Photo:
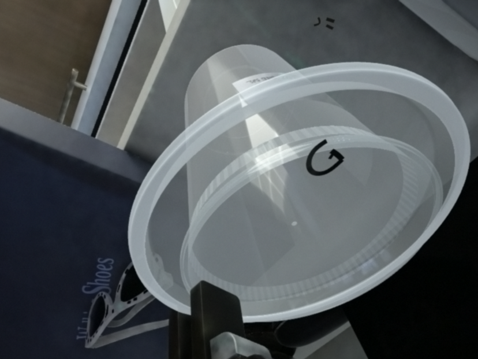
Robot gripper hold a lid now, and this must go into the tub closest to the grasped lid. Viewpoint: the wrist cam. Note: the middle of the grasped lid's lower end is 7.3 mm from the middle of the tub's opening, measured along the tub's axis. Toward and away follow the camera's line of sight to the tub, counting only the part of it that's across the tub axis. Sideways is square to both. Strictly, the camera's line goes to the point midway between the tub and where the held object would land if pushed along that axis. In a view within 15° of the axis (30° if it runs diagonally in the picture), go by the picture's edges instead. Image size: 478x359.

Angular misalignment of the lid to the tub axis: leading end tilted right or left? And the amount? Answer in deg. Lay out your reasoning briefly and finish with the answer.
Leading end at (293, 222)
10 mm back along its center line: (303, 243)
If it were straight, that would be at (303, 242)
The difference has a component of 0.0 px right
At about 2.95 px/mm, that's 0.0 / 2.95 = 0.0 mm
Its back end leans asin(0.0 / 10) = 0° that way
Final answer: 0°
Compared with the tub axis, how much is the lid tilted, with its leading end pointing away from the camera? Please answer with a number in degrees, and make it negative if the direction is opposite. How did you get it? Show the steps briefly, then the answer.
Leading end at (293, 222)
10 mm back along its center line: (303, 243)
If it were straight, that would be at (303, 242)
The difference has a component of 0.5 px away from the camera
At about 1.72 px/mm, that's 0.5 / 1.72 = 0.3 mm
Its back end leans asin(0.3 / 10) = 2° that way, so its leading end points towards the camera
Final answer: -2
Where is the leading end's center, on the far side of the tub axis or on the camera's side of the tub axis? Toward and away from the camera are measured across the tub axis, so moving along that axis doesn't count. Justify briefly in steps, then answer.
Leading end at (293, 222), tub at (310, 253)
Gap along the axis ≈ 7.3 mm
Pushed straight in, it lands at (287, 209)
Its miss has a component of 49.7 px towards the camera
Scale that way ≈ 1.48 px/mm
Offset = 49.7 / 1.48 = 33.6 mm
Final answer: camera's side
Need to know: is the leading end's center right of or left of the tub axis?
left
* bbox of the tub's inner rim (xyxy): [188, 147, 432, 319]
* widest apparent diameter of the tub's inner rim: 259 px
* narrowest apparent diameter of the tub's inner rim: 148 px
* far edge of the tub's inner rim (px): (334, 304)
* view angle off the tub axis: 56°
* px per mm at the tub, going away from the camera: 1.3
